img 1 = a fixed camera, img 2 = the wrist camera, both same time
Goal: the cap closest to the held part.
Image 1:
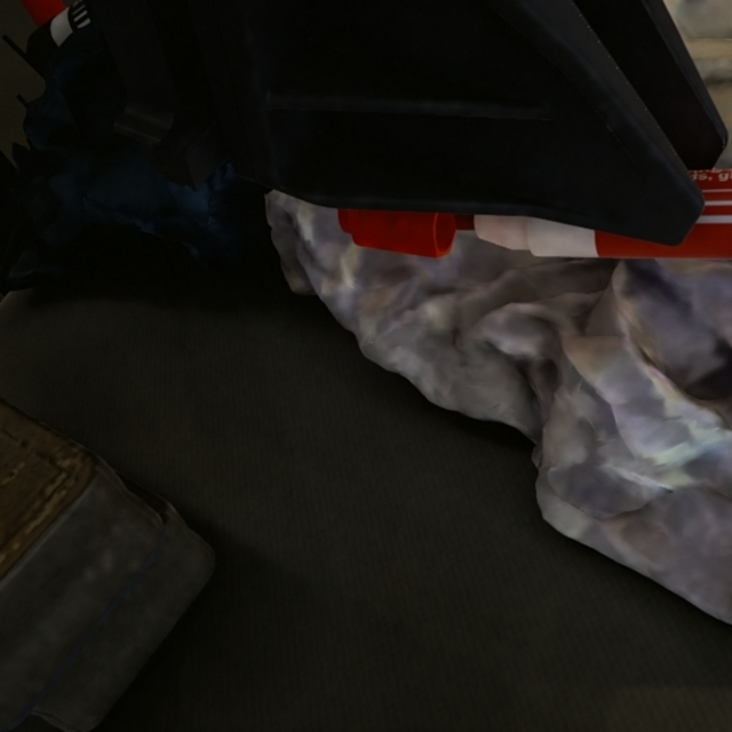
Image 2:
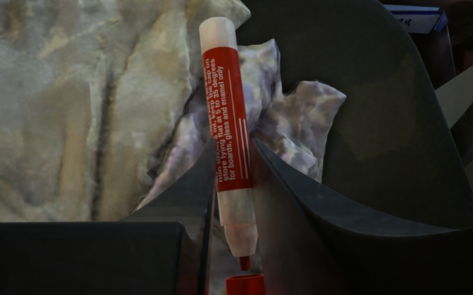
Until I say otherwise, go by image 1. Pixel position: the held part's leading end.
(456,218)

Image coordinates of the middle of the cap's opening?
(446,221)

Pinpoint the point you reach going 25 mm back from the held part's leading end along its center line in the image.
(564,217)

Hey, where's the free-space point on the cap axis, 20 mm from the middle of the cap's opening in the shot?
(530,231)

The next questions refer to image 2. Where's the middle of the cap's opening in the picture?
(245,276)

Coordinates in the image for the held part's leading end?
(245,269)

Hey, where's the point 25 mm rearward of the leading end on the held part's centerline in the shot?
(238,209)

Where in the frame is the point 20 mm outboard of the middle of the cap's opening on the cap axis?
(240,227)

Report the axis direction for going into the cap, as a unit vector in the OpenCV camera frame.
[0.10, 0.95, -0.30]

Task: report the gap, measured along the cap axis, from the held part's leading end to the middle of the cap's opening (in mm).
2.8

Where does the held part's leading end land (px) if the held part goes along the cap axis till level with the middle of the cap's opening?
(246,276)

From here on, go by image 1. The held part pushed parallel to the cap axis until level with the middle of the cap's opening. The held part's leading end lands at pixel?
(445,217)

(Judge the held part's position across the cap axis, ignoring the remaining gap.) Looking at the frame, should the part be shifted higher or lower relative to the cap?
Lower

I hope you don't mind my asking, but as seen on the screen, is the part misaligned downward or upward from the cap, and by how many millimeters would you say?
Upward, 1.0 mm

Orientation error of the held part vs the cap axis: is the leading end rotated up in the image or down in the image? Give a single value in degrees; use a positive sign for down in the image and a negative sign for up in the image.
6

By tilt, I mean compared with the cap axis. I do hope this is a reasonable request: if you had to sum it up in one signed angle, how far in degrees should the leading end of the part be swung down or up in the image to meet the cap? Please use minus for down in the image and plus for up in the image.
+6°

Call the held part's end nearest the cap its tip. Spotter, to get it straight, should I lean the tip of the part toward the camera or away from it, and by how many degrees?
Toward the camera, 4°

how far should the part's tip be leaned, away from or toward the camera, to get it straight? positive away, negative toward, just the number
-4°

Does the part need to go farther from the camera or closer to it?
Farther from the camera, by 1.3 mm.
